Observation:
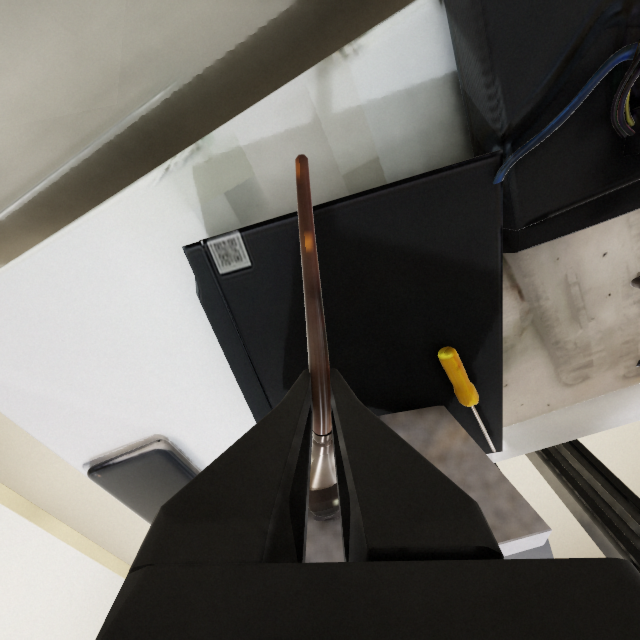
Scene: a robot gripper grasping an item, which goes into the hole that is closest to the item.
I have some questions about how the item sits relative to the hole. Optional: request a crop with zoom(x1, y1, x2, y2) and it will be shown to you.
zoom(250, 430, 380, 560)
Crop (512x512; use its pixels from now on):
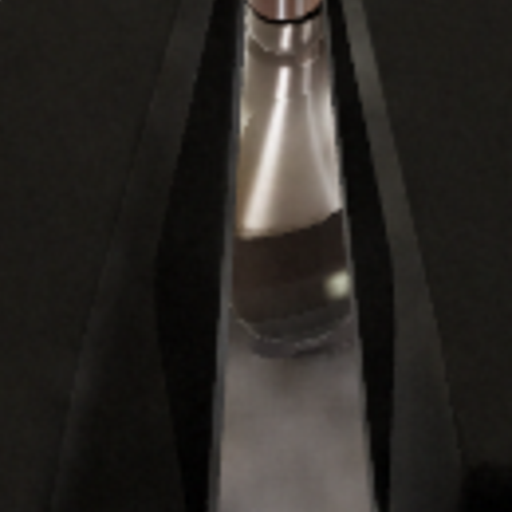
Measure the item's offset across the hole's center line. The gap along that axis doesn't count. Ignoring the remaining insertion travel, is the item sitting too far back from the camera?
No.
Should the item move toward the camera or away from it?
away
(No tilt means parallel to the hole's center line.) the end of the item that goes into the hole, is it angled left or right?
right
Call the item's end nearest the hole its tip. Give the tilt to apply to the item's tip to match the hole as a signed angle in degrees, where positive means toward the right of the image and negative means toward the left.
-2°
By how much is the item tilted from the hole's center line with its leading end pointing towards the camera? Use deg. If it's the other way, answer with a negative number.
-1
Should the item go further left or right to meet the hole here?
right
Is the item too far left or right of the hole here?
left
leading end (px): (311, 337)
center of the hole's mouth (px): (321, 328)
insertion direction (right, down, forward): [0.03, 0.91, 0.42]
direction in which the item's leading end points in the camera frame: [0.05, 0.90, 0.43]
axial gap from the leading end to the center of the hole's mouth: 4 mm
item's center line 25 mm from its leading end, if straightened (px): (309, 228)
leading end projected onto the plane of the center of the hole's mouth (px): (311, 355)
